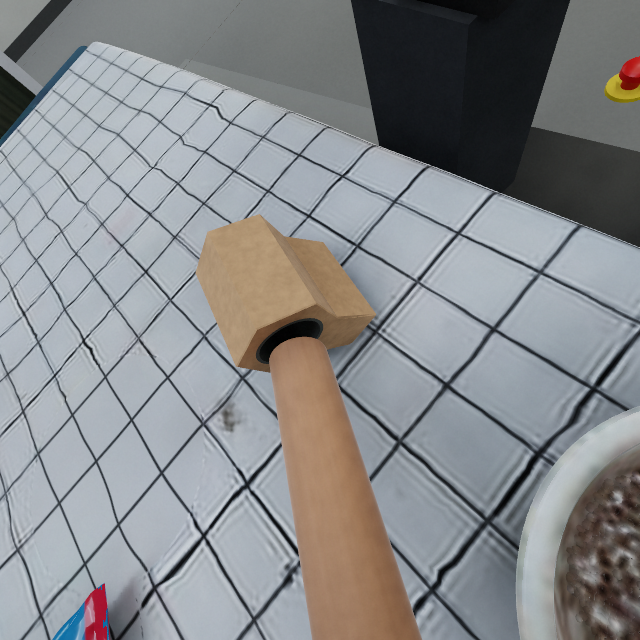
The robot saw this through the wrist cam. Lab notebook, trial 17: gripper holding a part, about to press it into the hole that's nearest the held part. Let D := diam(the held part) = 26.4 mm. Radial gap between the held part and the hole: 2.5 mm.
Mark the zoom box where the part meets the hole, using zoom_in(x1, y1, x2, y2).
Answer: zoom_in(150, 260, 500, 610)
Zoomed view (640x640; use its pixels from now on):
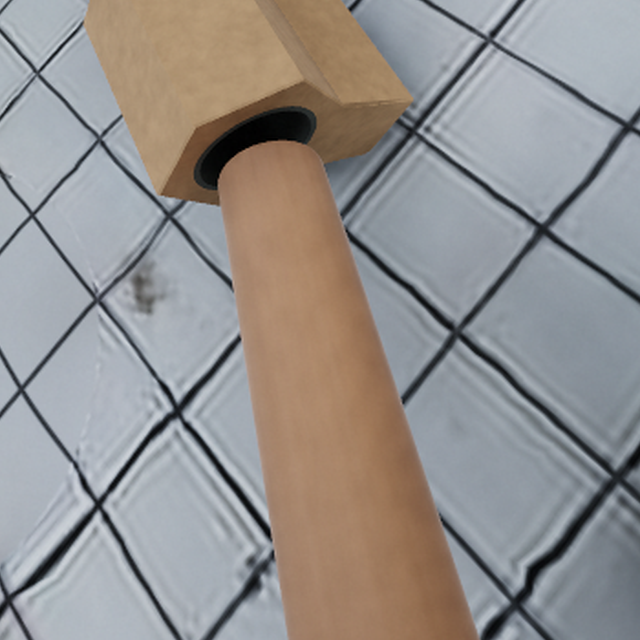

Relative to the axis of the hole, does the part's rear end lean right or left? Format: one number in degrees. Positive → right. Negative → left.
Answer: -12

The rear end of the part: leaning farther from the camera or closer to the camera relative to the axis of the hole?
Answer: Closer

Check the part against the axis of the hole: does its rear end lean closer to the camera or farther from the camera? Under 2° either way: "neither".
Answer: Closer

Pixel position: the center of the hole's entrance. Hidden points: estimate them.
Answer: (257, 150)

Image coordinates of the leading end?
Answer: (271, 175)

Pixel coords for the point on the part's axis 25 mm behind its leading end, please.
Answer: (292, 263)

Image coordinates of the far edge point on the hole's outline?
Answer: (269, 171)

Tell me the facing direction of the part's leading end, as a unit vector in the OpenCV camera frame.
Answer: [-0.23, -0.68, 0.69]

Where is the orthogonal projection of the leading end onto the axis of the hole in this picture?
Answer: (272, 178)

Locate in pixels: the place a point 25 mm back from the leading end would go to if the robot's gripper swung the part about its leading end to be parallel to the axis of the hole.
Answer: (319, 265)

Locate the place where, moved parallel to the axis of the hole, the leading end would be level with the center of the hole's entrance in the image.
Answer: (255, 147)
